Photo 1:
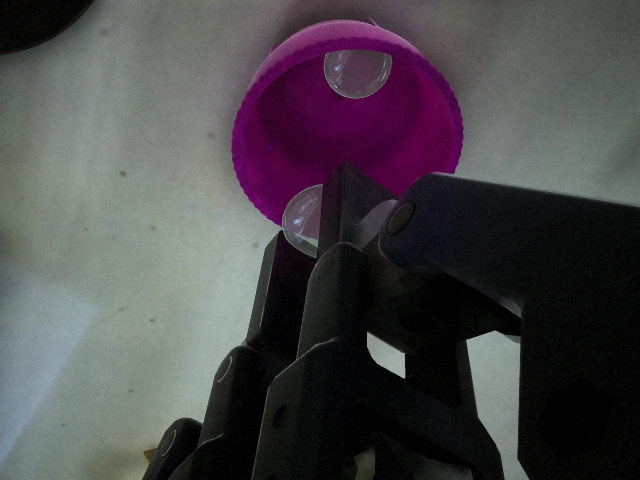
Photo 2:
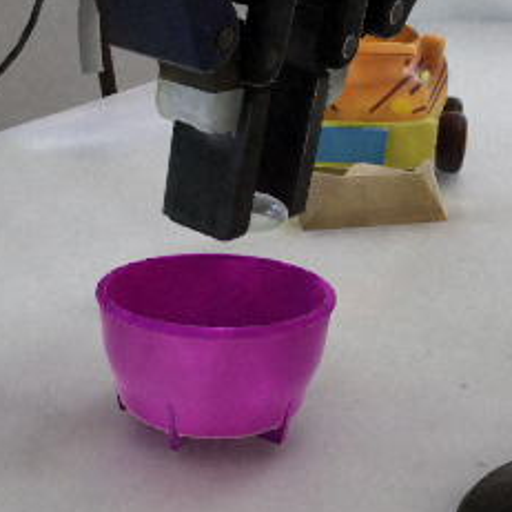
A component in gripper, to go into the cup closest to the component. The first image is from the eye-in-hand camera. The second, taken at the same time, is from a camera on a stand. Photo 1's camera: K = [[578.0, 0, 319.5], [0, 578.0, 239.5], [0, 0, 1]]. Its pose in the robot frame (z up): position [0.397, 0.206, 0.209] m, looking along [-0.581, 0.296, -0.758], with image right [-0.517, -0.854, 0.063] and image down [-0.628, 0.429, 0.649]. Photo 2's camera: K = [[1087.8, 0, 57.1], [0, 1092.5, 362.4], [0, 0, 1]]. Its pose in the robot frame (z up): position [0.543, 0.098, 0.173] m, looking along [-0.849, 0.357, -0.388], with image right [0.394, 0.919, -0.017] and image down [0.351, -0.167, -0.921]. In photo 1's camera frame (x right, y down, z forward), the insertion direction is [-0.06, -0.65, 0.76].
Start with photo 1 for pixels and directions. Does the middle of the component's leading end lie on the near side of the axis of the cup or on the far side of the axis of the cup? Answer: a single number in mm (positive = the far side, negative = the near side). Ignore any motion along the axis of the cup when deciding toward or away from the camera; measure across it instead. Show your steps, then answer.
Photo 1: leading end at [324, 216], cup at [348, 154]
Photo 2: leading end at [244, 223], cup at [214, 287]
Let g be the gap along the axis, d the offset away from photo 1's camera, and s the offset to the right in photo 1
s ≈ -8.1 mm
In photo 1 it looks 13.7 mm out along the axis: 0.54 g + 0.84 d + 0.04 s = 13.7
In photo 2 it looks 16.1 mm out along the axis: 0.95 g + 0.32 d - 0.05 s = 16.1
Solving: g = 13.9 mm, d = 7.8 mm
=> +7.8
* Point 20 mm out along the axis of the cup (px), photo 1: [357, 201]
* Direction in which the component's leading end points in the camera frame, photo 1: [-0.06, -0.64, 0.76]
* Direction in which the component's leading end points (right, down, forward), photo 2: [0.01, 0.92, 0.39]
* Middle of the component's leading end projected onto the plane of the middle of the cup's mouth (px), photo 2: [241, 277]
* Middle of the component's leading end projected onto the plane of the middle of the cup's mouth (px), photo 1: [321, 183]
